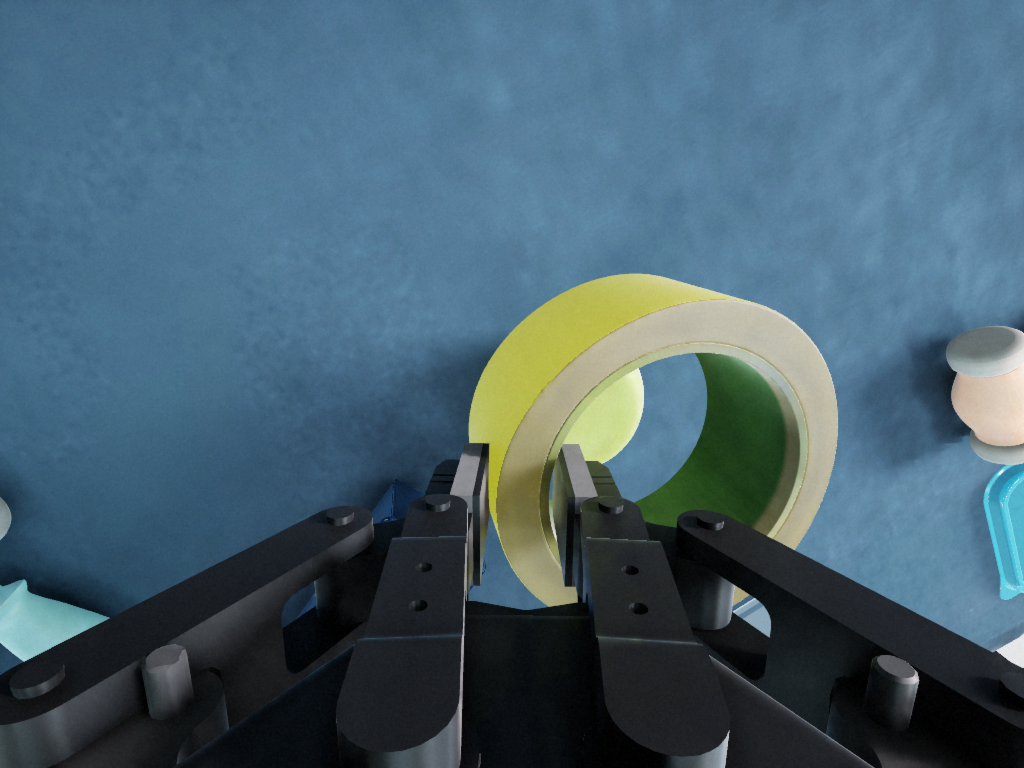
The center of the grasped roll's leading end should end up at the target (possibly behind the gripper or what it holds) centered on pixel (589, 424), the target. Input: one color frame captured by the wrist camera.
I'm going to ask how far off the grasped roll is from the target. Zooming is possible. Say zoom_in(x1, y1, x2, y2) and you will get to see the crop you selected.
zoom_in(380, 170, 870, 660)
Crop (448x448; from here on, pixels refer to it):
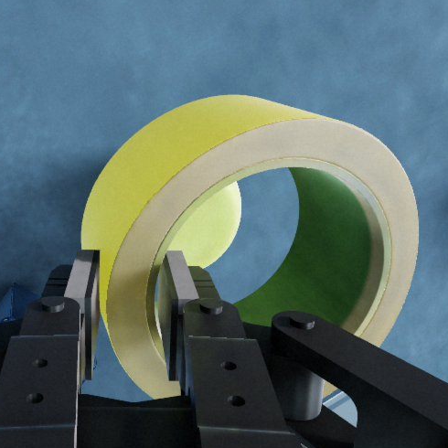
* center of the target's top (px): [191, 232]
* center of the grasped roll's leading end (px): [212, 226]
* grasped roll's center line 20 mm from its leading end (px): [233, 246]
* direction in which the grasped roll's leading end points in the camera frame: [-0.22, -0.31, 0.92]
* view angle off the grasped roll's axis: 32°
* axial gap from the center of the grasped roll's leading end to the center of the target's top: 10 mm
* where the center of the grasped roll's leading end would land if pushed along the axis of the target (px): [204, 217]
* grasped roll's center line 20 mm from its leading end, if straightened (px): [231, 246]

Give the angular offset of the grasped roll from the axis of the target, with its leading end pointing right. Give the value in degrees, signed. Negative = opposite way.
-3

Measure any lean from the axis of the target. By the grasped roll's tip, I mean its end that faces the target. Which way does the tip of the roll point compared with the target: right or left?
Left

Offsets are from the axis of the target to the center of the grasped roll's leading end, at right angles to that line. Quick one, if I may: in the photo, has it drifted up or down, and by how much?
Up, 6 mm
